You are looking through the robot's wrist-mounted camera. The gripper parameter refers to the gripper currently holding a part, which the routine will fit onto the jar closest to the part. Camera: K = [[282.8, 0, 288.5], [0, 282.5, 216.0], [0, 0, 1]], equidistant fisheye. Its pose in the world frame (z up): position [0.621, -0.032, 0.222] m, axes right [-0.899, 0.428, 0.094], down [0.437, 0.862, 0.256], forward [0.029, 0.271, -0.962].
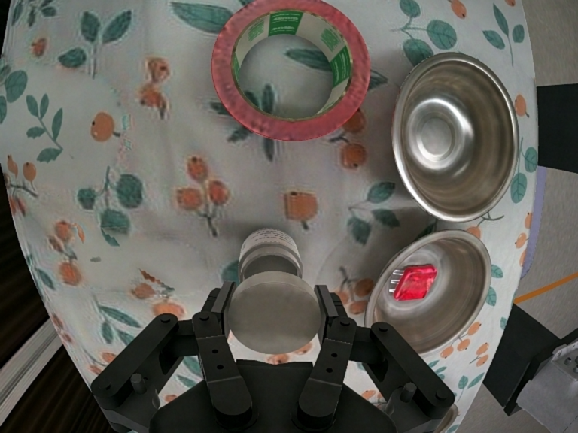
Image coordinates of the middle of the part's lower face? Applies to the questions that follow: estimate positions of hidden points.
(274, 309)

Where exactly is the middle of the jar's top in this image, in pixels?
(271, 280)

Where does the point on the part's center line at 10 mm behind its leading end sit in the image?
(274, 319)

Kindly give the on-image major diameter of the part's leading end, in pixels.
88 px

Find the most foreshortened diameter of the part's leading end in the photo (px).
71 px

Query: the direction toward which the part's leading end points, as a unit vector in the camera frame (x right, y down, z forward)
[-0.04, -0.28, 0.96]

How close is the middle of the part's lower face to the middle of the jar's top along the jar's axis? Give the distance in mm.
35.5 mm

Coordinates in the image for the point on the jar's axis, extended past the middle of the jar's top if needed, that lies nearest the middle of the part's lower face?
(273, 309)

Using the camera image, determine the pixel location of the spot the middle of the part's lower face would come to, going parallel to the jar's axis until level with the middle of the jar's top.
(272, 281)

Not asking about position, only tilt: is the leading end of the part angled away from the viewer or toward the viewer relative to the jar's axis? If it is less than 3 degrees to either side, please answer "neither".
neither

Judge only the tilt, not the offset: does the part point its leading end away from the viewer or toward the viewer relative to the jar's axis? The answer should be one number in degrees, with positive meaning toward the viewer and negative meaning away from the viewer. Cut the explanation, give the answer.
1

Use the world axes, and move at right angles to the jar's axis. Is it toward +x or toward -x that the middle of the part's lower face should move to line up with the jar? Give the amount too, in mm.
+x, 0.5 mm

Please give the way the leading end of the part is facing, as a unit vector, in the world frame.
[-0.06, 0.00, -1.00]

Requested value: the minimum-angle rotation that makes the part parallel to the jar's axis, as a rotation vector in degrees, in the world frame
[0, -3, 0]

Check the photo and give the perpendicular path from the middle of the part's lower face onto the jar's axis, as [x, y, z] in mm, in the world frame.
[0.5, -0.5, 0.0]
